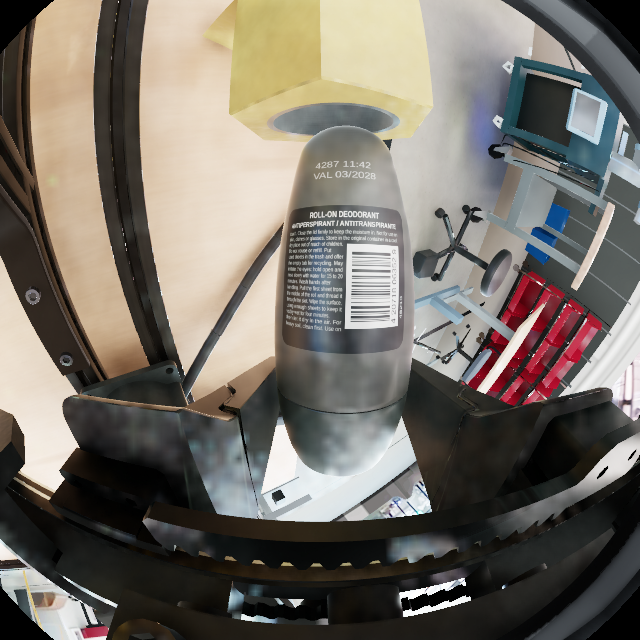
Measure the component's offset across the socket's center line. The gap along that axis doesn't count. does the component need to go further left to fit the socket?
yes

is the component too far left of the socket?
no

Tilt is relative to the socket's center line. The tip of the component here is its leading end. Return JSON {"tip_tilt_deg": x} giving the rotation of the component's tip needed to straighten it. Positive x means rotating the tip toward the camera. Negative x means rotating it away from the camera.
{"tip_tilt_deg": 9}

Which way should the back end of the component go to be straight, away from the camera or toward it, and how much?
Away from the camera, 9 degrees.

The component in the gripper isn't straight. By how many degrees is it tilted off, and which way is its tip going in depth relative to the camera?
9°, tip away from the camera

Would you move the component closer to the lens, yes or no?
Yes

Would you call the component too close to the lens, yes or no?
No
